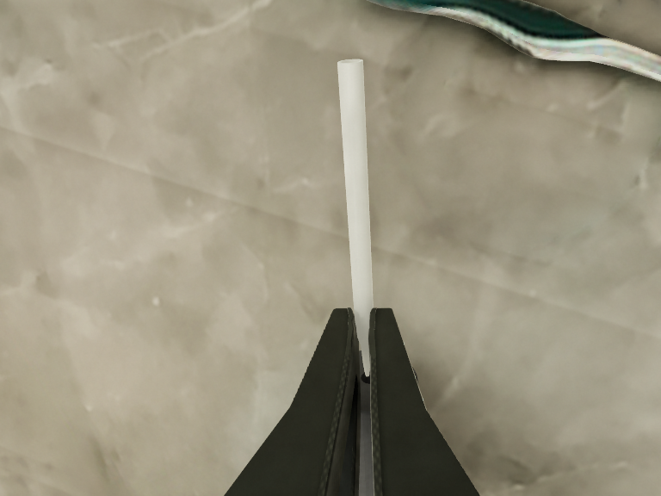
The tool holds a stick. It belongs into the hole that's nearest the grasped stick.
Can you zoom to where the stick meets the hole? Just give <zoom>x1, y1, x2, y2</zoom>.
<zoom>280, 240, 510, 470</zoom>
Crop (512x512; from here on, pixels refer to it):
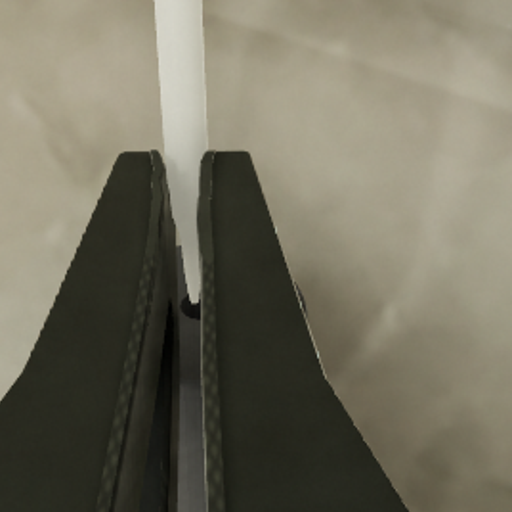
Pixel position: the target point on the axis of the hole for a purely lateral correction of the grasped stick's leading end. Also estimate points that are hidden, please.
x=199, y=253
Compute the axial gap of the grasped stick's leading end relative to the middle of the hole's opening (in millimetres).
8
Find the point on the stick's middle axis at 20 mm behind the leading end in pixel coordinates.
x=187, y=165
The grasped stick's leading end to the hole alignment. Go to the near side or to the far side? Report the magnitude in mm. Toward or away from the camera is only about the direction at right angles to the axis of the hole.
9 mm to the far side
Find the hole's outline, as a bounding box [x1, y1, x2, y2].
[180, 292, 221, 319]
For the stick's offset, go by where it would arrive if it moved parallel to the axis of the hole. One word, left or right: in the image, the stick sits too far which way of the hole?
left
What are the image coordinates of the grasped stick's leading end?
x=194, y=302
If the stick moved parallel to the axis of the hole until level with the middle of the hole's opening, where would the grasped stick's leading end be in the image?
x=196, y=357
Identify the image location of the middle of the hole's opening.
x=201, y=305
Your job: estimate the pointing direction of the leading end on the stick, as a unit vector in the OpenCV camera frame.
[0.08, 0.87, 0.50]
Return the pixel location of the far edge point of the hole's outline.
x=200, y=292
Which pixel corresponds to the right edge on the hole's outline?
x=222, y=305
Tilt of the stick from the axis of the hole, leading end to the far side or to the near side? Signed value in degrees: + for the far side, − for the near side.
+7
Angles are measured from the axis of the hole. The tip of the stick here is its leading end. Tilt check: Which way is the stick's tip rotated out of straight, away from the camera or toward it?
The tip is rotated 7° away from the camera.
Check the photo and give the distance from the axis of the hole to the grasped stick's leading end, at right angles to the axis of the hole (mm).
9
